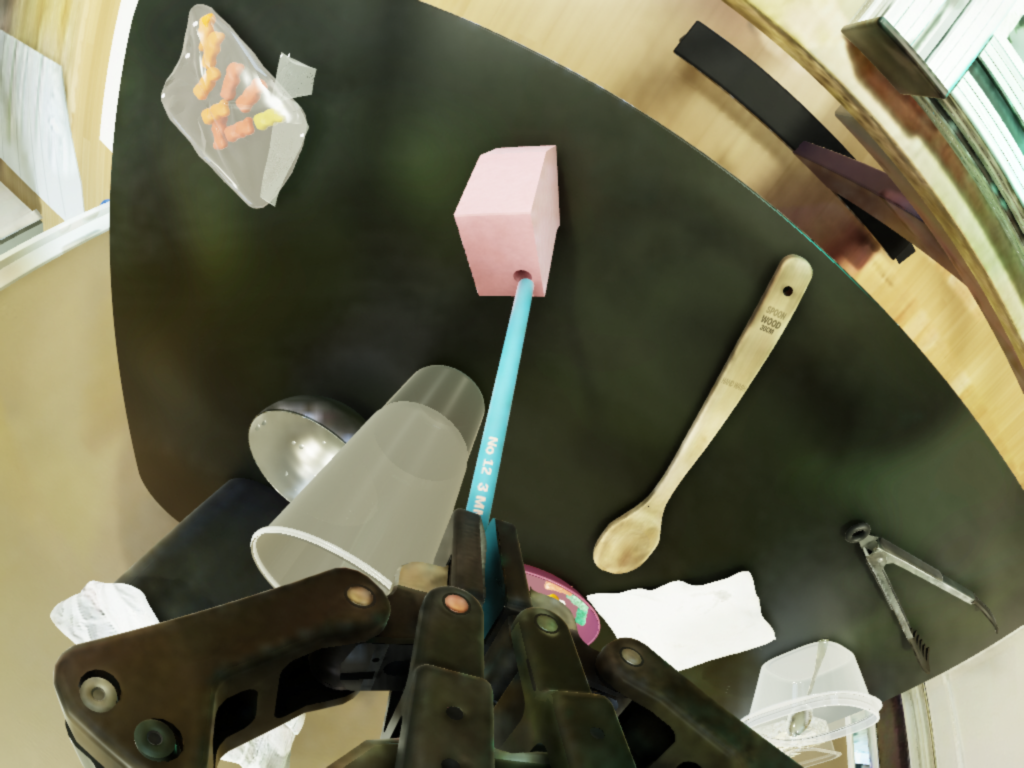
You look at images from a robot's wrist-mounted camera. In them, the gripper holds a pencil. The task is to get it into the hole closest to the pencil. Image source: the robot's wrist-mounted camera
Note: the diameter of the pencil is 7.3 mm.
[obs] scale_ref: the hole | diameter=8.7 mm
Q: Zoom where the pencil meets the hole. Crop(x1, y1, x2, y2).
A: crop(490, 240, 590, 340)
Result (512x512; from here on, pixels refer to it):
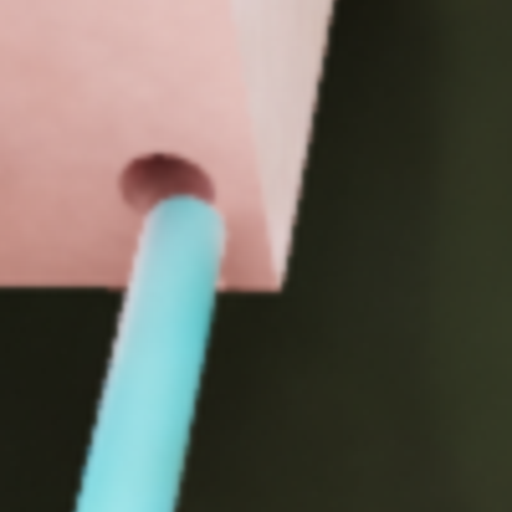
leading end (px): [186, 224]

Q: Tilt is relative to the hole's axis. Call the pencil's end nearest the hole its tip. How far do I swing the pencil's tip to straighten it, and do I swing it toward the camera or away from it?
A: 10°, toward the camera
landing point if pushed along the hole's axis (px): [193, 191]

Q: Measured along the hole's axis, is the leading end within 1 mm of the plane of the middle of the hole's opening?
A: no
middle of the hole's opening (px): [166, 189]

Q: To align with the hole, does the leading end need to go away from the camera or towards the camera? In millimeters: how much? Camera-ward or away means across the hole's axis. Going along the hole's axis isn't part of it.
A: away, 1 mm
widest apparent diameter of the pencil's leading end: 83 px
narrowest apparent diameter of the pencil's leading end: 66 px
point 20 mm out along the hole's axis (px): [128, 353]

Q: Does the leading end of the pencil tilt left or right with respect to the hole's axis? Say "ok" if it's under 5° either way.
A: ok
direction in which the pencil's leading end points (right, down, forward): [0.15, -0.73, 0.67]
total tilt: 10°
